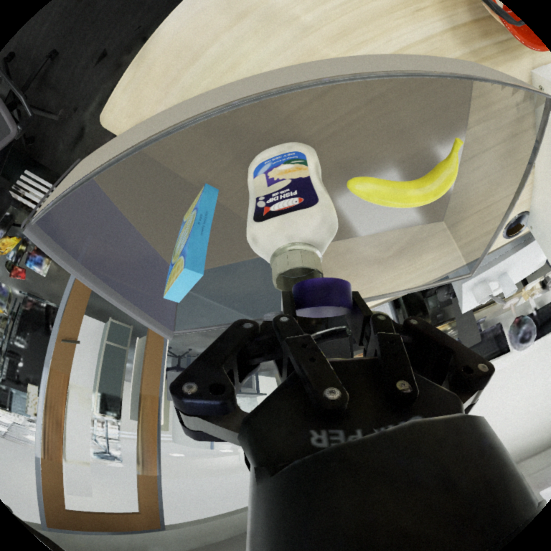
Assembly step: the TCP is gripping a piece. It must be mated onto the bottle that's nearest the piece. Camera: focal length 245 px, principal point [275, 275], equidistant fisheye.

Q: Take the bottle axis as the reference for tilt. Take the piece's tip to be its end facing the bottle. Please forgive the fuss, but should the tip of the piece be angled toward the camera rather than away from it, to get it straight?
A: No
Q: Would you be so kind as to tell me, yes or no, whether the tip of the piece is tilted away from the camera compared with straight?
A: No
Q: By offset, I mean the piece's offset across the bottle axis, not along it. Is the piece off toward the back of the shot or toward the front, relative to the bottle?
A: Toward the front
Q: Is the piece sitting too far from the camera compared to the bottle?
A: No
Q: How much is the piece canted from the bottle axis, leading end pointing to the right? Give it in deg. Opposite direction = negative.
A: +6
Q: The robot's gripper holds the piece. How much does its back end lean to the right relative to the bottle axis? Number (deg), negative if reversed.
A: -6
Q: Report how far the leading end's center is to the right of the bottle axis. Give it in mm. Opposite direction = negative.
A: +15
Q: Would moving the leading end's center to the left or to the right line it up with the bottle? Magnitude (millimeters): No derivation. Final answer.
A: 15 mm left
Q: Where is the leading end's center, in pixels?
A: [321, 286]
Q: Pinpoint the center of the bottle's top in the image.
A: [298, 281]
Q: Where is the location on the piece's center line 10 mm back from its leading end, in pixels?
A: [321, 301]
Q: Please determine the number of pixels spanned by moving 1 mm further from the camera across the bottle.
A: 0.7
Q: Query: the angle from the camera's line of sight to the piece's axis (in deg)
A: 74
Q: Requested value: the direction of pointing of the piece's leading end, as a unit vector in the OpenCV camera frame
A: [0.01, -0.94, 0.33]
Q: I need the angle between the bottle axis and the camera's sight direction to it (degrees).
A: 58
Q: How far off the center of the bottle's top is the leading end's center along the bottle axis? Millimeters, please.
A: 9 mm
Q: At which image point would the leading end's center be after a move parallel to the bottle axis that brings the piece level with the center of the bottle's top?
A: [319, 276]
